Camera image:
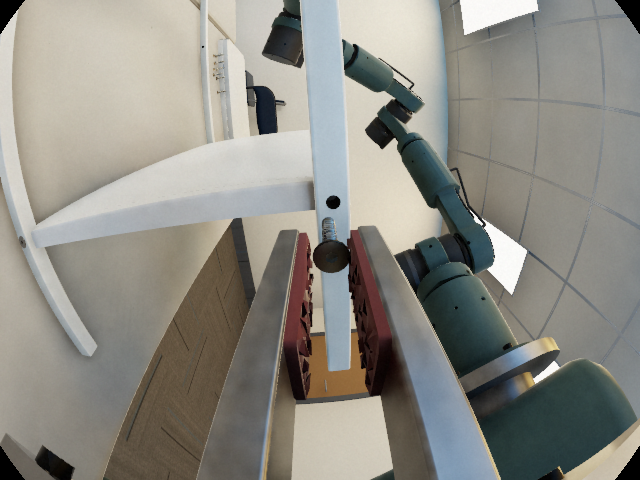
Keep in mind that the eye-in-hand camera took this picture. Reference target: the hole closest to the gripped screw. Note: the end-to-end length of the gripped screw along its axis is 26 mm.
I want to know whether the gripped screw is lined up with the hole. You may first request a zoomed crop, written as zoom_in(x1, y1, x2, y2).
zoom_in(270, 180, 380, 290)
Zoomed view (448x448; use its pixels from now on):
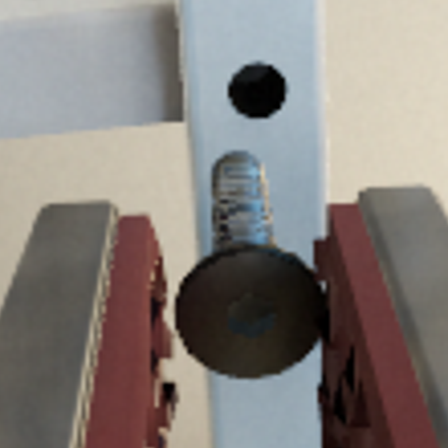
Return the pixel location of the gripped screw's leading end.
(237, 173)
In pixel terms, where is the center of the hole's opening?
(257, 91)
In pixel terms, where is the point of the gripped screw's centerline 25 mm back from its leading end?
(250, 311)
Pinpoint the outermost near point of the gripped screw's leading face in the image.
(229, 149)
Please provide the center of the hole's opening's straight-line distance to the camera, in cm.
11.4 cm
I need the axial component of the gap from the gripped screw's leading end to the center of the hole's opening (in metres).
0.021 m
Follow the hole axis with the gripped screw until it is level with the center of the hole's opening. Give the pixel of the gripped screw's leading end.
(218, 99)
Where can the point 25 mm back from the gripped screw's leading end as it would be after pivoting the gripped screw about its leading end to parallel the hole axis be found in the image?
(272, 317)
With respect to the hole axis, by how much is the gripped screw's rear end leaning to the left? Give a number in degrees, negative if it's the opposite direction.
+3
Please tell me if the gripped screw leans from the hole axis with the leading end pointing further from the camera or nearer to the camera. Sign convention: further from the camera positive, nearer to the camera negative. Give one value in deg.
+2
